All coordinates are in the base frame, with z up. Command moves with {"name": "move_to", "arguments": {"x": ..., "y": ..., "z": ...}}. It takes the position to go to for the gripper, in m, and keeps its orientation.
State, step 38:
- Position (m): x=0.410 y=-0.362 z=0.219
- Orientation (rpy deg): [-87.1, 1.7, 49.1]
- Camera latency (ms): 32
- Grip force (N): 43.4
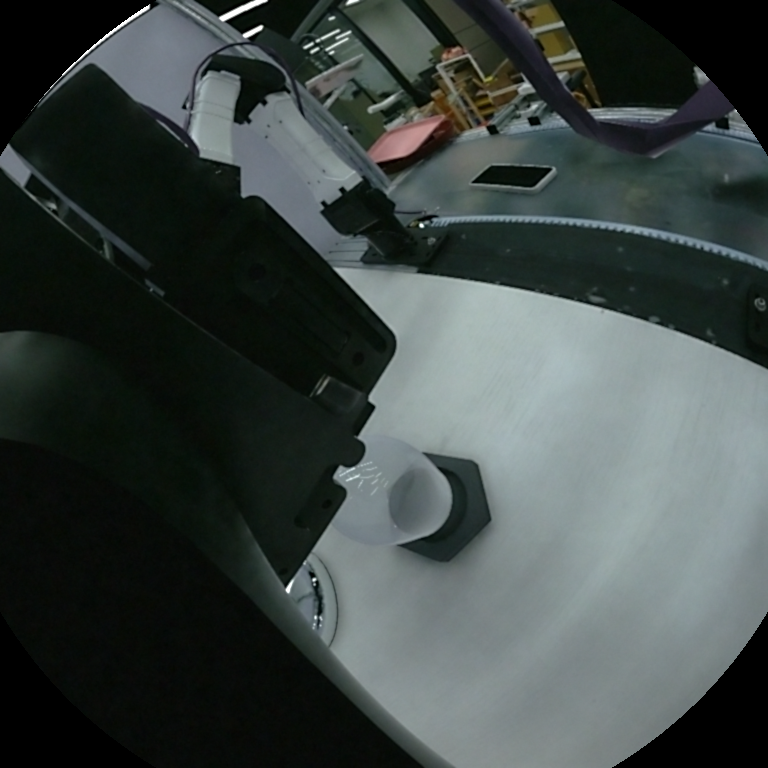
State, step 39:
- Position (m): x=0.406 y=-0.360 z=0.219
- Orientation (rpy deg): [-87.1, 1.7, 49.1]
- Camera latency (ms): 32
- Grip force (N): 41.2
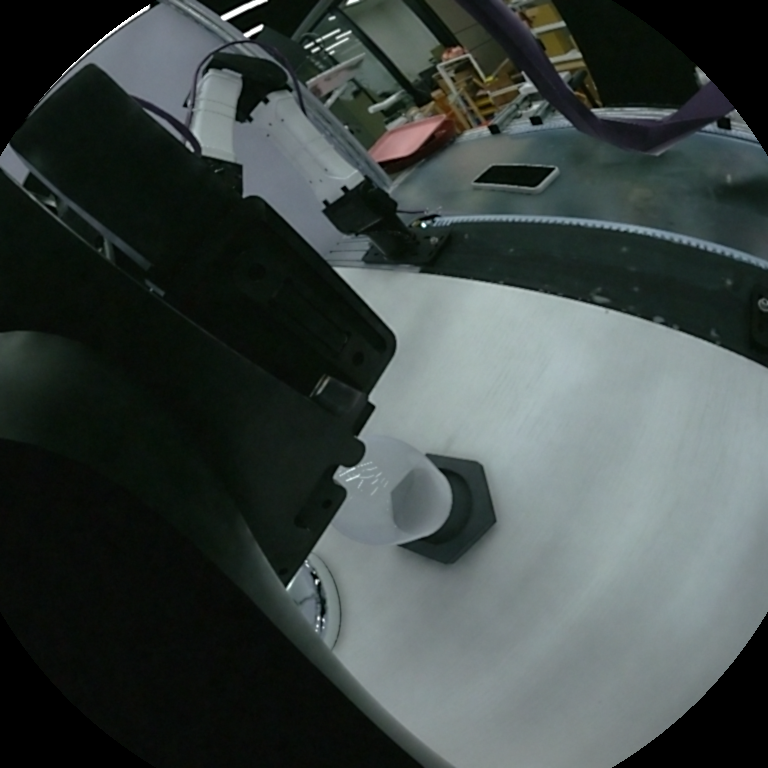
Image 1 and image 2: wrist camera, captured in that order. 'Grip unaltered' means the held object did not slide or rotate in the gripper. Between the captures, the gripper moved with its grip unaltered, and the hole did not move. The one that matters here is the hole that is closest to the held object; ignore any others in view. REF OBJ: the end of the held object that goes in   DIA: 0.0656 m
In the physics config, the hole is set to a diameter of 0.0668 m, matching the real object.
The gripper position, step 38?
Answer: x=0.410 y=-0.362 z=0.219

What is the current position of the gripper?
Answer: x=0.406 y=-0.360 z=0.219
